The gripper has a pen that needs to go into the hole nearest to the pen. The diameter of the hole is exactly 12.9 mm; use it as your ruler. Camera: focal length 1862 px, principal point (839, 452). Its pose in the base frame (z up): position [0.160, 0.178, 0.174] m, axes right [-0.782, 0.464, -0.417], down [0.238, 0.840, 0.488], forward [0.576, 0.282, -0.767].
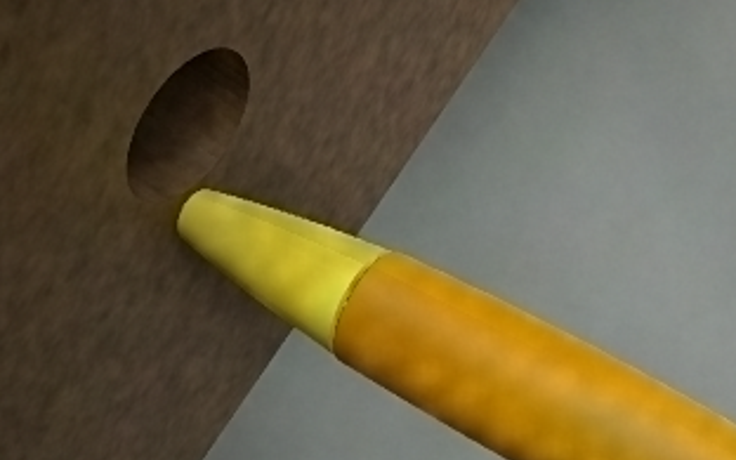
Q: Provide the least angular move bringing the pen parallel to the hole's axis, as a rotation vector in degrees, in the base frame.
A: [3, 2, -2]
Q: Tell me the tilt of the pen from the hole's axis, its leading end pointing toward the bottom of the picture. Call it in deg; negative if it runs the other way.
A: 4.3
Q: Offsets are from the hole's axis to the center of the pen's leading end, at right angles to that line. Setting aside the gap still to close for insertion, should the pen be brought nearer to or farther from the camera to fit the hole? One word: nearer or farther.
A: nearer
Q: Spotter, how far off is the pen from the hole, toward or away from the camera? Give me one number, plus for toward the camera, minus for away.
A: -7 mm
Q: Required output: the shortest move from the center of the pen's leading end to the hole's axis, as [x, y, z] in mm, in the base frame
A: [-6.7, -5.1, 1.4]
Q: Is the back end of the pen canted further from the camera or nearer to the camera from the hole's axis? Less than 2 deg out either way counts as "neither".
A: neither
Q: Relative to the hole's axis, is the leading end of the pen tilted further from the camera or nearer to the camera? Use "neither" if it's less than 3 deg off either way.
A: neither
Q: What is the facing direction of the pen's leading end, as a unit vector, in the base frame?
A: [0.63, -0.77, 0.07]
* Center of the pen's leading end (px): (192, 212)
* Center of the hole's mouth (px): (189, 126)
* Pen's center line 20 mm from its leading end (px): (417, 332)
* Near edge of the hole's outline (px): (150, 99)
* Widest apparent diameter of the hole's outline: 177 px
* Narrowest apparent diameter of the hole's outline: 90 px
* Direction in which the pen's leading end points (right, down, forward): [-0.88, -0.47, 0.09]
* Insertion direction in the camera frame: [-0.84, -0.53, 0.12]
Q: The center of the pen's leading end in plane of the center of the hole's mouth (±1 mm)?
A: Yes
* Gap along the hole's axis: 0 mm
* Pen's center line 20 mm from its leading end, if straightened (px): (405, 348)
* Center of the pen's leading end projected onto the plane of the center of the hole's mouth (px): (188, 209)
